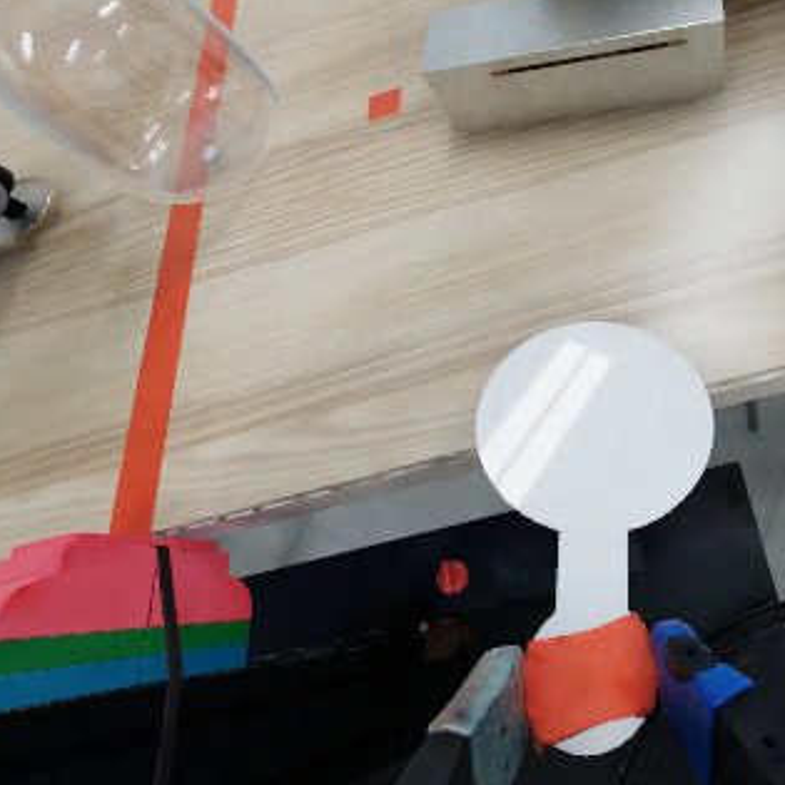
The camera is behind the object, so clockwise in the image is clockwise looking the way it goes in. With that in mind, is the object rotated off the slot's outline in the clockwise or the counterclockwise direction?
It's rotated off in the clockwise direction.
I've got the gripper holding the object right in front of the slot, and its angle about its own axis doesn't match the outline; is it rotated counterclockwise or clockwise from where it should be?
It's rotated 13° clockwise from where it should be.
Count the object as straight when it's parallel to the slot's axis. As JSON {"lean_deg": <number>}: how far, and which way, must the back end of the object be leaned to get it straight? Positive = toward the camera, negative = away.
{"lean_deg": -11}
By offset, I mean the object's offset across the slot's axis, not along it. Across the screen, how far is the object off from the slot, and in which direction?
8 mm to the right
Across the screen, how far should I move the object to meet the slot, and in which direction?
8 mm to the left
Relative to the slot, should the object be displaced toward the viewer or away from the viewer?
Away from the viewer
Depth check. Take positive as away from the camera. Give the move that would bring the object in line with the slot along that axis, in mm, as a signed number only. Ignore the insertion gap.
+2
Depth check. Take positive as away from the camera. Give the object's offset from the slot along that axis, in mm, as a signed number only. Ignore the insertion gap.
-2
